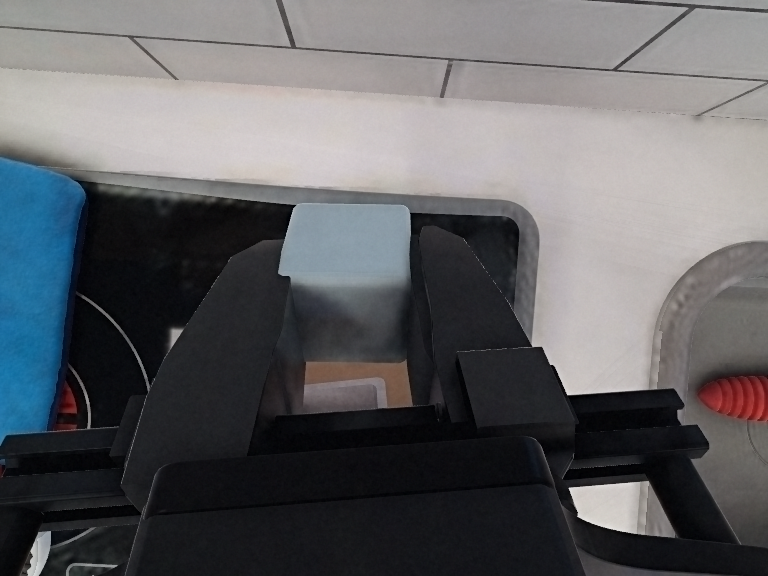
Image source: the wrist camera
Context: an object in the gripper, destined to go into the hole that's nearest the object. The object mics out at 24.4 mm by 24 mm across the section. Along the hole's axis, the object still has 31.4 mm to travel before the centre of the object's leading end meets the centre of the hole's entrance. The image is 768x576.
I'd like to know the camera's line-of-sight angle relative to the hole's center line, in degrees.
43

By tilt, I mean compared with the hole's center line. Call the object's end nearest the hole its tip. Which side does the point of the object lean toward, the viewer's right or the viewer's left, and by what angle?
The viewer's left, 2°

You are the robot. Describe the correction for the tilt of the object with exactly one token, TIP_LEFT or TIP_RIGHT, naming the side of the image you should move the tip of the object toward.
TIP_RIGHT

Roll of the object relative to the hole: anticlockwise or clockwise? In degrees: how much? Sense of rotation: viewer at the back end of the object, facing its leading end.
5 deg clockwise

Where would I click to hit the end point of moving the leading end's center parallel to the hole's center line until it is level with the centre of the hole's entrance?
[366, 420]

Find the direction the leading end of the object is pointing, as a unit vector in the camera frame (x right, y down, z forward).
[0.00, 0.72, 0.69]

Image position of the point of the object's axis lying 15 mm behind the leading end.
[349, 273]

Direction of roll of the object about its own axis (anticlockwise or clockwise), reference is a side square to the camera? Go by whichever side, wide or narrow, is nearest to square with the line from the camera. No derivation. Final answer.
clockwise

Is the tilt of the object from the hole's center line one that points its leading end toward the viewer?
no

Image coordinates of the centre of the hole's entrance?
[324, 426]

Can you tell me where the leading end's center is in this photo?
[352, 322]

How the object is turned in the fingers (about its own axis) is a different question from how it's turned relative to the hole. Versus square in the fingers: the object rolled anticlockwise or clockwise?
clockwise

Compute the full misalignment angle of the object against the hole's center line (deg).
13
